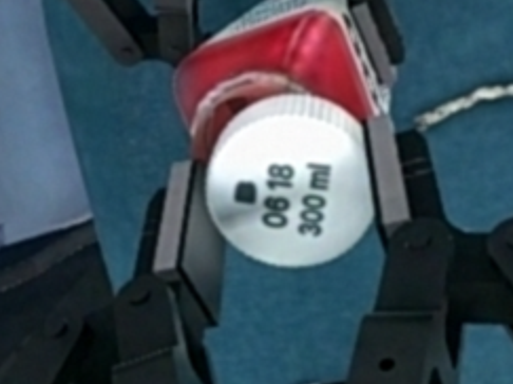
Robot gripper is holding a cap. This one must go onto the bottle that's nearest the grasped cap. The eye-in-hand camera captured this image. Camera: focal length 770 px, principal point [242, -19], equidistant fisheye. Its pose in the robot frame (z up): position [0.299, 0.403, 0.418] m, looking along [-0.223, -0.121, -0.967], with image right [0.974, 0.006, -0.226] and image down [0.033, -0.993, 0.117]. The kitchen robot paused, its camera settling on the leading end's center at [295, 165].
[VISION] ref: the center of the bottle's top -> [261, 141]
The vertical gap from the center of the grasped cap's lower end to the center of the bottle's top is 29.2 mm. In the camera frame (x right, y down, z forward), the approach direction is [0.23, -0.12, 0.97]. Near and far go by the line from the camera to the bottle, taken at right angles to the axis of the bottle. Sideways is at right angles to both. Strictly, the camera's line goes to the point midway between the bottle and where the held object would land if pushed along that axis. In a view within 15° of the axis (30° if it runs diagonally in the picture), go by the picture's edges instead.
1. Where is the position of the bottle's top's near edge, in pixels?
[294, 79]

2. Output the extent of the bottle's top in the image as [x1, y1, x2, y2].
[190, 70, 334, 208]

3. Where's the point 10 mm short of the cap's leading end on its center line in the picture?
[292, 183]

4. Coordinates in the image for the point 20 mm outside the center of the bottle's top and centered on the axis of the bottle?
[246, 164]

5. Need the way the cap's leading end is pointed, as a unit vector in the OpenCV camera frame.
[0.14, -0.21, 0.97]

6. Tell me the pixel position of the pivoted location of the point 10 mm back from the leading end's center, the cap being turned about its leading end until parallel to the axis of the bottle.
[289, 179]

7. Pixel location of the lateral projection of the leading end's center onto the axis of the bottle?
[238, 177]

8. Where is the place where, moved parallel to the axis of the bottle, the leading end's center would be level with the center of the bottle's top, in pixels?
[312, 130]

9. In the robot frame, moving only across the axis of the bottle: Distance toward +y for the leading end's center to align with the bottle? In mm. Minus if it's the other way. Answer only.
-4.5

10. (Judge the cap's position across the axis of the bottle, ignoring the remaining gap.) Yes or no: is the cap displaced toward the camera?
Yes

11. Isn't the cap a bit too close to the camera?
Yes

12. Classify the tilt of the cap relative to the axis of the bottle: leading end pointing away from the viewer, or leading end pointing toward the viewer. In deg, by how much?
2° toward

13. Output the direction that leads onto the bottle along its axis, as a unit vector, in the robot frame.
[0.00, 0.00, -1.00]

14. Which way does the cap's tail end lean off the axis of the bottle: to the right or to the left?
right

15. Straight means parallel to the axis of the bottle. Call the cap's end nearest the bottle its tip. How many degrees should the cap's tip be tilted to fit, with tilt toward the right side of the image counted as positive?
7°

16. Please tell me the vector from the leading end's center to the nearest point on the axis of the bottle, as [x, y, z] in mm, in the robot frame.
[-14.9, -4.5, 0.0]

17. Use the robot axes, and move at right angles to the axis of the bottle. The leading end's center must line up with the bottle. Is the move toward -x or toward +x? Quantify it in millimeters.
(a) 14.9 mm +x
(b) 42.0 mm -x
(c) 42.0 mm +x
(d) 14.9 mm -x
d
